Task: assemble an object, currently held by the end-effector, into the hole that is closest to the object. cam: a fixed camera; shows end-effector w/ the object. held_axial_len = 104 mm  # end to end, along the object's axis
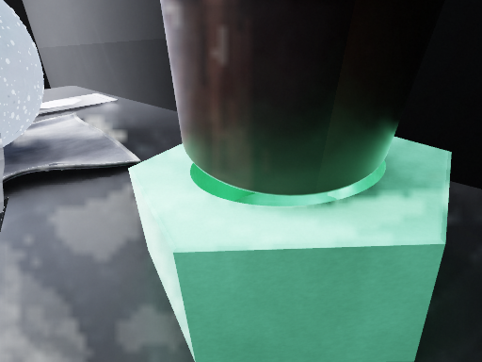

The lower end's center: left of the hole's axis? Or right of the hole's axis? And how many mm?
0.4 mm left
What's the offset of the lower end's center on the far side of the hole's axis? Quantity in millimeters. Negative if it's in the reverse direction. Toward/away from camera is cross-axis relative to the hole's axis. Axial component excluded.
-5.3
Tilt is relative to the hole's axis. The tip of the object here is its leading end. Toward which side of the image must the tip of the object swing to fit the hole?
Right
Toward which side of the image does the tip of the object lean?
Left
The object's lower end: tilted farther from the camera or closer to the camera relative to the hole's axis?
Farther
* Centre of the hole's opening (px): (284, 159)
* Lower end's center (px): (283, 130)
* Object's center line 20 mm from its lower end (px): (287, 84)
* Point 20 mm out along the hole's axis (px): (284, 115)
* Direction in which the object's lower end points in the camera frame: [0.00, 0.76, 0.66]
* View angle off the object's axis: 59 deg
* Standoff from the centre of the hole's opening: 15.3 mm
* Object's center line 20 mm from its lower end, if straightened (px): (282, 80)
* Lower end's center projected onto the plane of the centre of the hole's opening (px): (283, 163)
